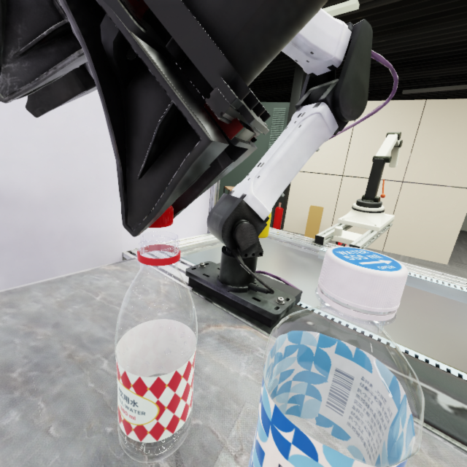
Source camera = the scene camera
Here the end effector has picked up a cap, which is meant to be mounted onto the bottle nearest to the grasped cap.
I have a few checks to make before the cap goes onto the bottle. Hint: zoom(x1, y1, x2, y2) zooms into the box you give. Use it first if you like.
zoom(90, 190, 200, 300)
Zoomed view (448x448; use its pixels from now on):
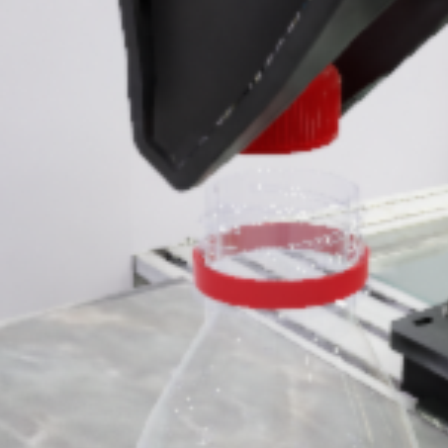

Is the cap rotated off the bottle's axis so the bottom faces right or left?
left

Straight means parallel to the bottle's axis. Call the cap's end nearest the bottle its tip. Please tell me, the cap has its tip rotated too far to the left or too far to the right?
Too far to the left.

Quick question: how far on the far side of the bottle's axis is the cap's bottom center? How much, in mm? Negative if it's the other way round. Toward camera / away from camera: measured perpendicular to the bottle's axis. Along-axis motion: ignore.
7

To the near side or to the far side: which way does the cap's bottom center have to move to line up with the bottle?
near side

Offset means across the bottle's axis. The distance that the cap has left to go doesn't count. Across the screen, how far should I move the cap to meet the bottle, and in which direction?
5 mm to the right

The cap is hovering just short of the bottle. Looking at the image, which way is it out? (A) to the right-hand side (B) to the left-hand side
B

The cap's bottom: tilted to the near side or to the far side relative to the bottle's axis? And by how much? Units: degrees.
3° to the far side

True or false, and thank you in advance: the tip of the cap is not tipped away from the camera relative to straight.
False
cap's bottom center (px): (250, 127)
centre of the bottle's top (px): (284, 188)
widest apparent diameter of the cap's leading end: 182 px
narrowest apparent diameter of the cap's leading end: 52 px
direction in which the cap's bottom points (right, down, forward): [-0.15, 0.94, 0.31]
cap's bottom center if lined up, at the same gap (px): (285, 138)
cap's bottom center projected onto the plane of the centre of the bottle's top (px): (250, 175)
